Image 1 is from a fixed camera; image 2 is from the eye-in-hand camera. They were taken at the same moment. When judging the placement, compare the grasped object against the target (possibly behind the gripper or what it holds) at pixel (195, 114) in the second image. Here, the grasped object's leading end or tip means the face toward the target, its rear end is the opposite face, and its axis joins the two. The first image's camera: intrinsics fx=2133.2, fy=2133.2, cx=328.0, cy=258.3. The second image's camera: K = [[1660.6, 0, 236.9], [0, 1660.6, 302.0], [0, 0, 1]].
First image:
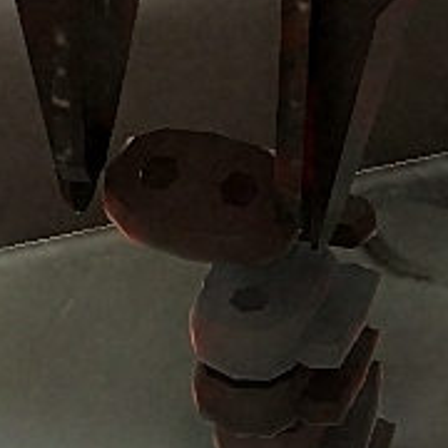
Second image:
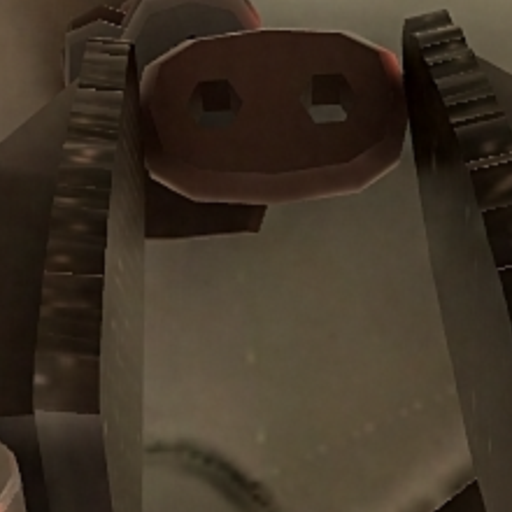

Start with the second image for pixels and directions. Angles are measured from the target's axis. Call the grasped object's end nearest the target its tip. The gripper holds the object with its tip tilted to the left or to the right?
The tip is tilted to the right.

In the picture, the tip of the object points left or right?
right

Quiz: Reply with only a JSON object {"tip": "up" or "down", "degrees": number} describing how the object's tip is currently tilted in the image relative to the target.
{"tip": "down", "degrees": 24}

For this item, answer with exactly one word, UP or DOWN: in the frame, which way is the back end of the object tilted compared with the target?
UP

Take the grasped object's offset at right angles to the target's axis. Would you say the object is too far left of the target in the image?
No

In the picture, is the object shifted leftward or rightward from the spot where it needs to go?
It's shifted rightward.

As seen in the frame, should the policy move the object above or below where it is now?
Above

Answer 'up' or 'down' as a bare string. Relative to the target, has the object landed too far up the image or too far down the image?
down

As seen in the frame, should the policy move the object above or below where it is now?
Above
